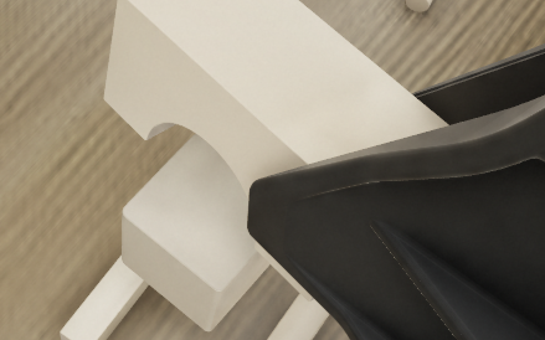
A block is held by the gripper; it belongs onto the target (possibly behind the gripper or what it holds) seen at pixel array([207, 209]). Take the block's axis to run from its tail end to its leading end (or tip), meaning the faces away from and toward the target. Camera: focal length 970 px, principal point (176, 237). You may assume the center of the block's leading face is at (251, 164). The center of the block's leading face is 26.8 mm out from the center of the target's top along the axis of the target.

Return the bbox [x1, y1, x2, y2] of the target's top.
[117, 131, 296, 293]
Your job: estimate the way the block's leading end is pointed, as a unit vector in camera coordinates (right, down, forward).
[-0.16, 0.59, 0.79]
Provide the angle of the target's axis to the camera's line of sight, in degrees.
26°
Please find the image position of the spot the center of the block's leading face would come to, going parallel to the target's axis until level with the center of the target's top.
(236, 219)
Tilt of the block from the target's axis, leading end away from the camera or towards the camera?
Towards
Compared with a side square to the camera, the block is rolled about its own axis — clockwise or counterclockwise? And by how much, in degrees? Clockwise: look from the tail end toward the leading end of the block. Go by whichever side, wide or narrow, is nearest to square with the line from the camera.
Clockwise, 32°
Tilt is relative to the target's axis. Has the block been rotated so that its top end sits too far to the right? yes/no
yes
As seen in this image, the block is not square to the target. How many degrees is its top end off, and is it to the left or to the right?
3 degrees, to the right
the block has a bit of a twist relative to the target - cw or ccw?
cw
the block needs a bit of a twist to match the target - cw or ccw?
ccw
